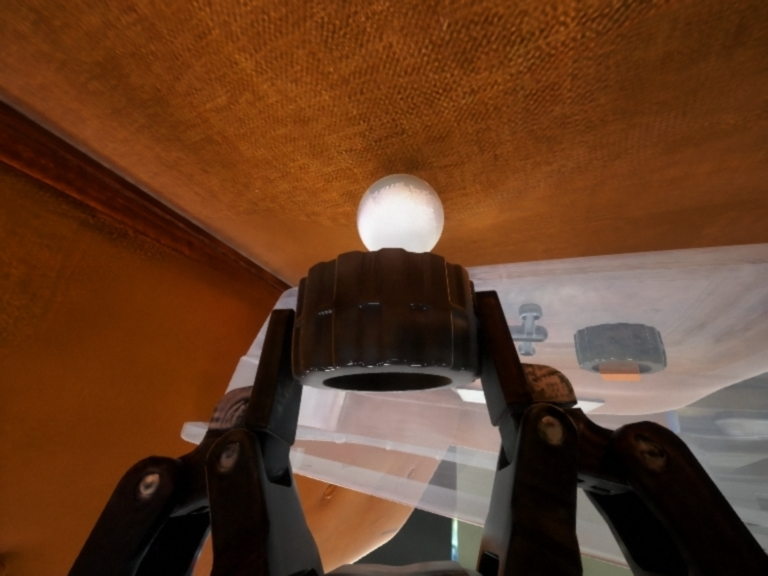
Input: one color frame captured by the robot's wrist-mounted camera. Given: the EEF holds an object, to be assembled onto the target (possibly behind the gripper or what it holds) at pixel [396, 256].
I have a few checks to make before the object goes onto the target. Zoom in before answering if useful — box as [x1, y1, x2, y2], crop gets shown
[290, 170, 550, 430]
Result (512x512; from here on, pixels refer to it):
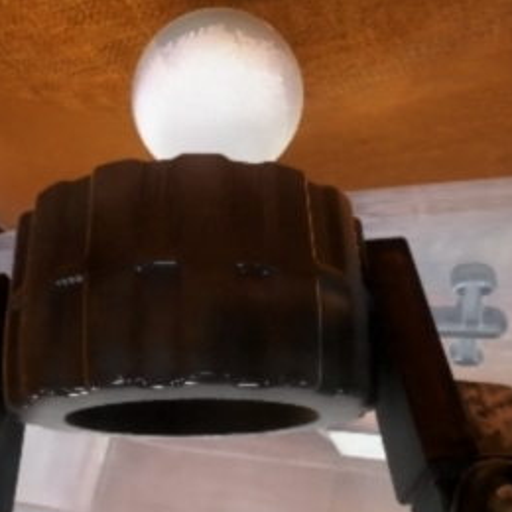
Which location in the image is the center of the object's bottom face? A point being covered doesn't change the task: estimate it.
(189, 242)
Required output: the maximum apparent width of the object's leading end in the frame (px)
340 px
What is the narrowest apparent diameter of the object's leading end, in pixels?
149 px
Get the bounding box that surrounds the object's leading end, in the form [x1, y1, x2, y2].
[19, 148, 358, 297]
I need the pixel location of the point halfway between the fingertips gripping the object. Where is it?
(185, 266)
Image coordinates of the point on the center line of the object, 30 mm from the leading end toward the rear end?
(191, 410)
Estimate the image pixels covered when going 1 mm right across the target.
5.0
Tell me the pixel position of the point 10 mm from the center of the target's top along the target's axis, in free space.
(205, 213)
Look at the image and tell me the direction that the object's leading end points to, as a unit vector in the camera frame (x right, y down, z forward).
[-0.01, -0.90, 0.44]
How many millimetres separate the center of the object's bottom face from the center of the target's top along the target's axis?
18 mm
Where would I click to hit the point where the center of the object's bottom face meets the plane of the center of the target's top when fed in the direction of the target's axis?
(197, 161)
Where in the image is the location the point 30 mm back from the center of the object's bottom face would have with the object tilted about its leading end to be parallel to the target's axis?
(171, 409)
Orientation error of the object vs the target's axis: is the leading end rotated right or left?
left
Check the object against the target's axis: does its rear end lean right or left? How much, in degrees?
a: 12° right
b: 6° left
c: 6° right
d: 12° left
c
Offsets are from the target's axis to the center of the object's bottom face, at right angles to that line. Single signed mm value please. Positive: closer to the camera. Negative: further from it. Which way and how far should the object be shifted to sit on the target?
-3
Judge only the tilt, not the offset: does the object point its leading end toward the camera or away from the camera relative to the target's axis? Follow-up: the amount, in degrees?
0°
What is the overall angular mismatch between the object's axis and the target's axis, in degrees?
6°
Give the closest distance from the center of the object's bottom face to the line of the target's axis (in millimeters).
4 mm
